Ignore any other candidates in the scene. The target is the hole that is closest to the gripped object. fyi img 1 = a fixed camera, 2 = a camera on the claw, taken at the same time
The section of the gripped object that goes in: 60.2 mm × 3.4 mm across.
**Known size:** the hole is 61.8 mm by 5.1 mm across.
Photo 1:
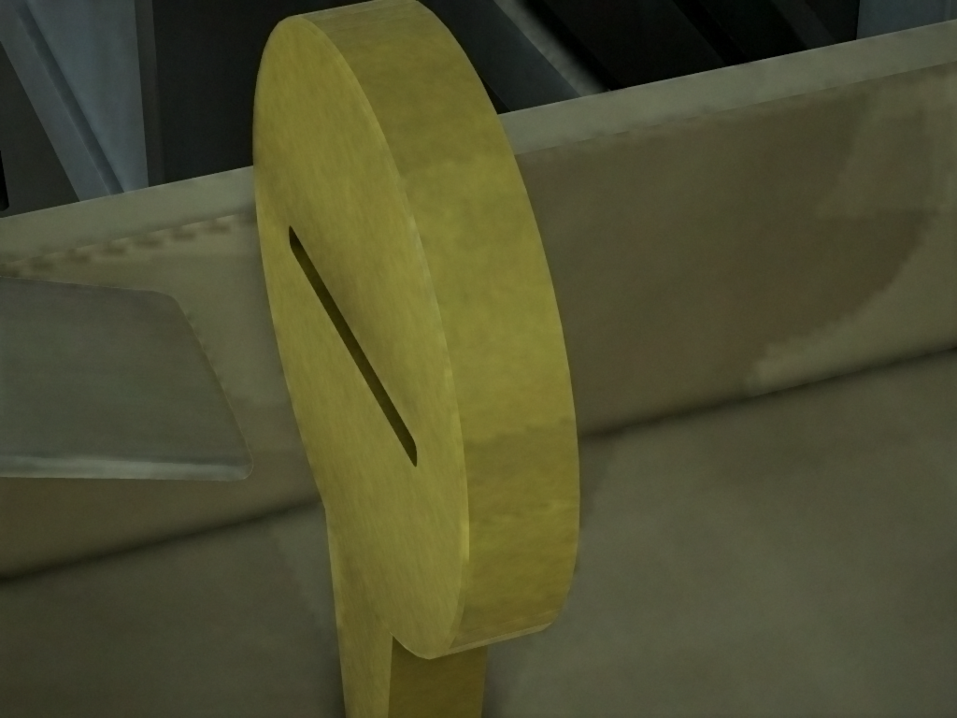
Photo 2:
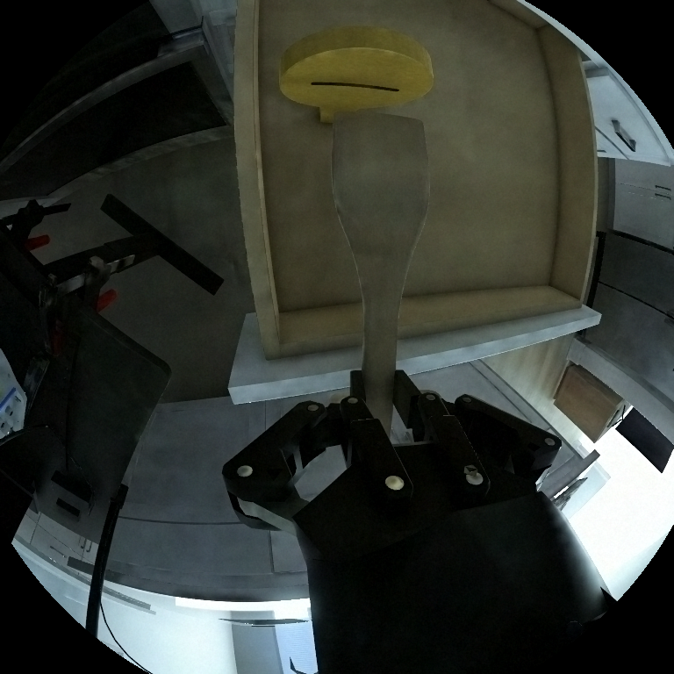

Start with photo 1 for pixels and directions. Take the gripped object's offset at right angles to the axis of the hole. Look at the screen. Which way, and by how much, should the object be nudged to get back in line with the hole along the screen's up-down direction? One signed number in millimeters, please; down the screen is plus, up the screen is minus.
-1.7 mm
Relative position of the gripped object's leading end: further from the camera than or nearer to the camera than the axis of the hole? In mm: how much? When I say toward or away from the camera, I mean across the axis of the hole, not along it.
Nearer, 13.8 mm
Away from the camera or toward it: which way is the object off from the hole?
toward
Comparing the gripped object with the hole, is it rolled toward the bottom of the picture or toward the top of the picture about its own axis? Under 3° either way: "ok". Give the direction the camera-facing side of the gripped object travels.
Up
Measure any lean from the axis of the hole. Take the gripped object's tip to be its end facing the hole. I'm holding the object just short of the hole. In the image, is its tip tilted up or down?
Down
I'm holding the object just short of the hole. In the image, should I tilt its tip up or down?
Up
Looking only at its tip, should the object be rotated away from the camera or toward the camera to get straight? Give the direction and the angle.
Toward the camera, 4°
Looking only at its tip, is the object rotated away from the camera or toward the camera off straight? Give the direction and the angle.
Away from the camera, 4°
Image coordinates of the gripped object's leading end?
(218, 382)
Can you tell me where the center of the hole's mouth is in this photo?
(349, 340)
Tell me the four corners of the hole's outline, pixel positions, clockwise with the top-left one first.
(288, 221), (416, 445), (417, 471), (289, 246)
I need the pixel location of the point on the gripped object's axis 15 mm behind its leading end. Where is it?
(120, 377)
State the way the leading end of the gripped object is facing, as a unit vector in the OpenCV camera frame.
[0.94, 0.05, 0.34]
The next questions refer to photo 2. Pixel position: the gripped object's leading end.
(379, 113)
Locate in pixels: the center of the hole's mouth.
(356, 85)
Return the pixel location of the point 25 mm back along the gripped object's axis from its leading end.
(380, 143)
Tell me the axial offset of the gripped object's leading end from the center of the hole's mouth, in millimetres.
24.8 mm
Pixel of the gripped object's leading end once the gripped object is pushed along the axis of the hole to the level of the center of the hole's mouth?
(377, 83)
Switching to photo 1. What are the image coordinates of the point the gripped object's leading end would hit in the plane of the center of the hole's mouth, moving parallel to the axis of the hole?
(373, 346)
